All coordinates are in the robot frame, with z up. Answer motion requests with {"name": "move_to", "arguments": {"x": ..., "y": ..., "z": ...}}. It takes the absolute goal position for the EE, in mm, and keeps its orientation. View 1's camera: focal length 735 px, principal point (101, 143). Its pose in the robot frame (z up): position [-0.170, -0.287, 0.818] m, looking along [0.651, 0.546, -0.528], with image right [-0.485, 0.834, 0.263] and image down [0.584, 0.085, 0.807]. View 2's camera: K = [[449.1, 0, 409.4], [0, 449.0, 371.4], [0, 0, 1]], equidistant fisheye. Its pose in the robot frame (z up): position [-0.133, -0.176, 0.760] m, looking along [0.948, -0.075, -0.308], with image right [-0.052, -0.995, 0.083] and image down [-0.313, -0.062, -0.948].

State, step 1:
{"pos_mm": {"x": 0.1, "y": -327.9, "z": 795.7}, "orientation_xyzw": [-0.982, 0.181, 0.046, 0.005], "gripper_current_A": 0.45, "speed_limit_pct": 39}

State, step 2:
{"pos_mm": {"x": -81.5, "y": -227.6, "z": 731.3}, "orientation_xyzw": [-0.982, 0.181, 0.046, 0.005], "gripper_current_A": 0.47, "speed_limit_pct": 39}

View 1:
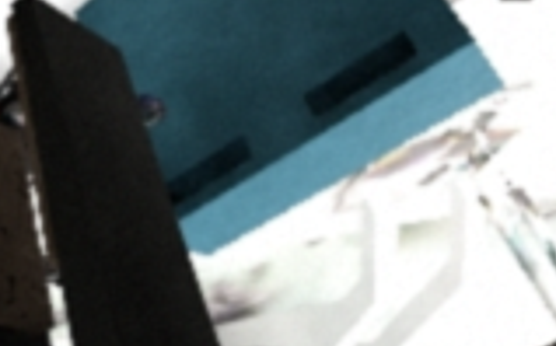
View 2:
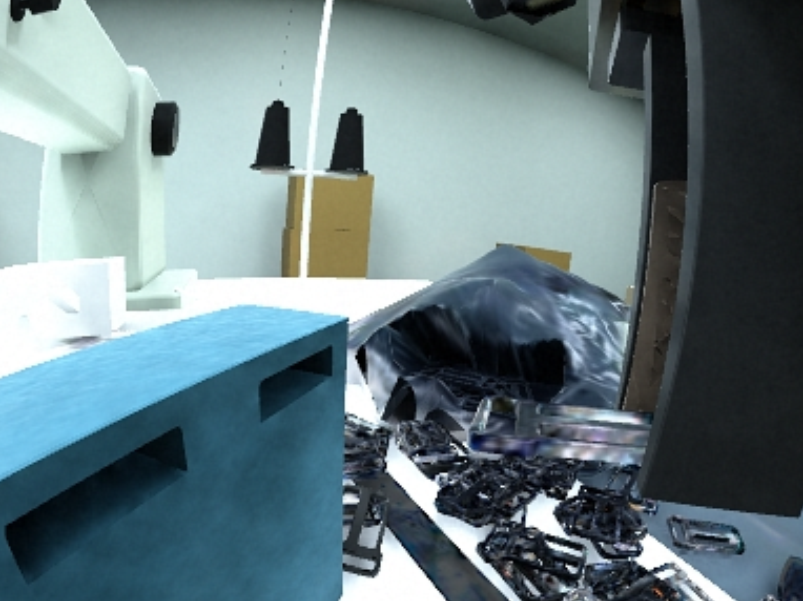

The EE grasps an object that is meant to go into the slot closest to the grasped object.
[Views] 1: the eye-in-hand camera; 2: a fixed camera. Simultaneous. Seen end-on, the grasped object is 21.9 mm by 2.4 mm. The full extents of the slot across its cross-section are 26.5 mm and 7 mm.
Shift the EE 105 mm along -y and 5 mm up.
{"name": "move_to", "arguments": {"x": -81.5, "y": -332.6, "z": 736.3}}

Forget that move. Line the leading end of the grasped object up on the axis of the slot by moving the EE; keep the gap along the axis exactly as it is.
{"name": "move_to", "arguments": {"x": -80.6, "y": -227.9, "z": 732.0}}

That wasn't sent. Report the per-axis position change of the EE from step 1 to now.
{"x": -81.6, "y": 100.3, "z": -64.4}

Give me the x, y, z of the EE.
{"x": -81.5, "y": -227.6, "z": 731.3}

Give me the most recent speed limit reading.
39%
